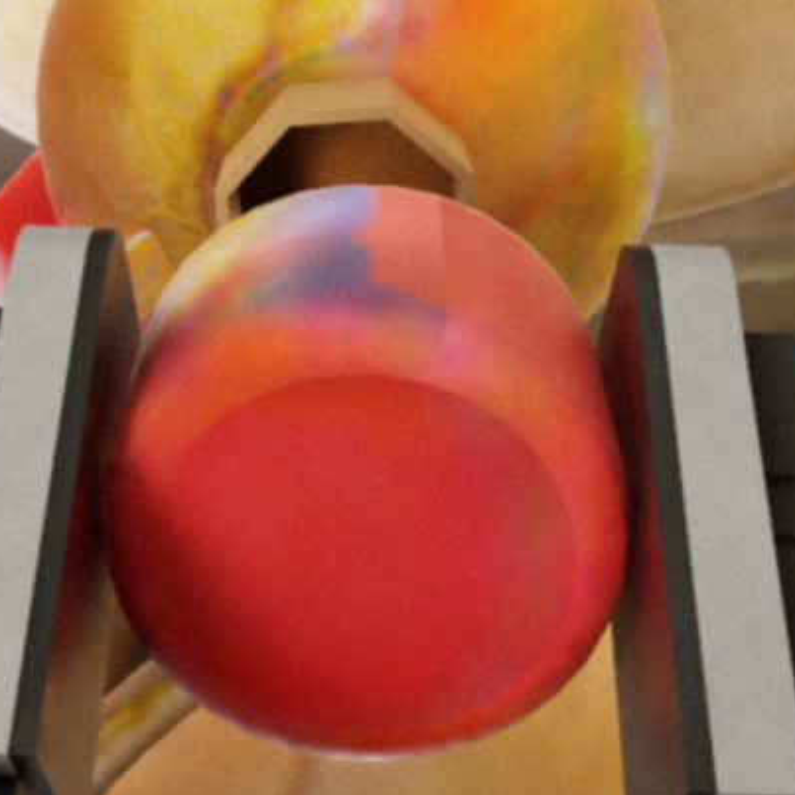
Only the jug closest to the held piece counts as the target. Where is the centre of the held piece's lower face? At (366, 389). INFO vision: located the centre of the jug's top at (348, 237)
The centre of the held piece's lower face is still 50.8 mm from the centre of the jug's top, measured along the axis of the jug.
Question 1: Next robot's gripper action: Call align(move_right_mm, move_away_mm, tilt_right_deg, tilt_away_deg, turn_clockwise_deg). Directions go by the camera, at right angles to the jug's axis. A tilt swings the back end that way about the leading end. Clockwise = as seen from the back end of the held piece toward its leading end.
align(-1.6, 2.4, 1, -9, 0)
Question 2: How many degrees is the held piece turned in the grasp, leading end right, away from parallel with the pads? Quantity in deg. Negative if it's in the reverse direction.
0
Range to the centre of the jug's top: 18.0 cm
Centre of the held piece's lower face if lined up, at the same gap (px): (346, 418)
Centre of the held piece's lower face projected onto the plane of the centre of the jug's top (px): (362, 216)
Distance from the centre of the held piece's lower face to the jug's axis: 2.8 mm
